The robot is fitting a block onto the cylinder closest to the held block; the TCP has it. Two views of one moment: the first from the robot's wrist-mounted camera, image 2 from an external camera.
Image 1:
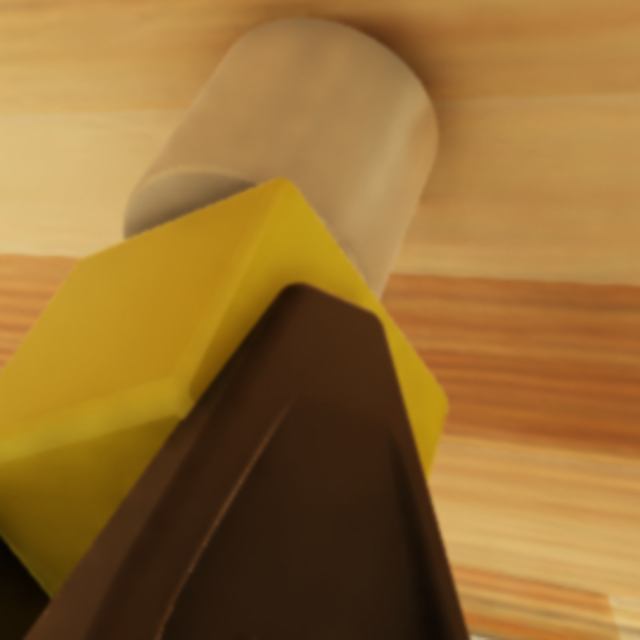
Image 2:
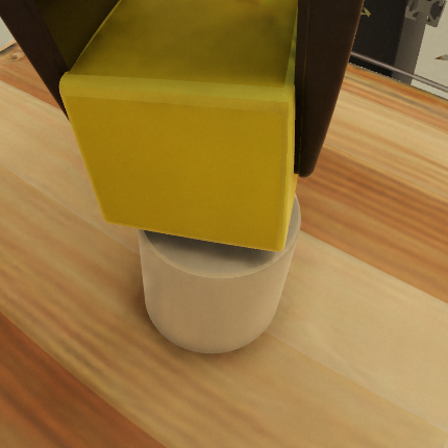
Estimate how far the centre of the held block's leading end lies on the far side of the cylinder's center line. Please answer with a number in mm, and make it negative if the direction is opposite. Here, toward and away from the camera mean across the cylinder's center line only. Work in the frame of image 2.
3.7
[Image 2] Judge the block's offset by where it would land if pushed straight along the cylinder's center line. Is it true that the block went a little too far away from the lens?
Yes
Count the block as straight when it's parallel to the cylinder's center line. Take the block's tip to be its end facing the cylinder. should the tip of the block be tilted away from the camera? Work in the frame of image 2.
no
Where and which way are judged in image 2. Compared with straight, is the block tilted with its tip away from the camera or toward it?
It's tilted with its tip away from the camera.
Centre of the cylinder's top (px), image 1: (238,275)
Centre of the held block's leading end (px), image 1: (258,322)
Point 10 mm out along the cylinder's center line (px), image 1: (201,345)
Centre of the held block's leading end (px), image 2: (212,173)
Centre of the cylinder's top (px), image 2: (219,205)
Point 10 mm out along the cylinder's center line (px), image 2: (222,164)
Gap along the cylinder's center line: 4.0 mm
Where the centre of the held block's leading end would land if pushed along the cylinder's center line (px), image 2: (212,189)
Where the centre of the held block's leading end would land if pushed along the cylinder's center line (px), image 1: (272,294)
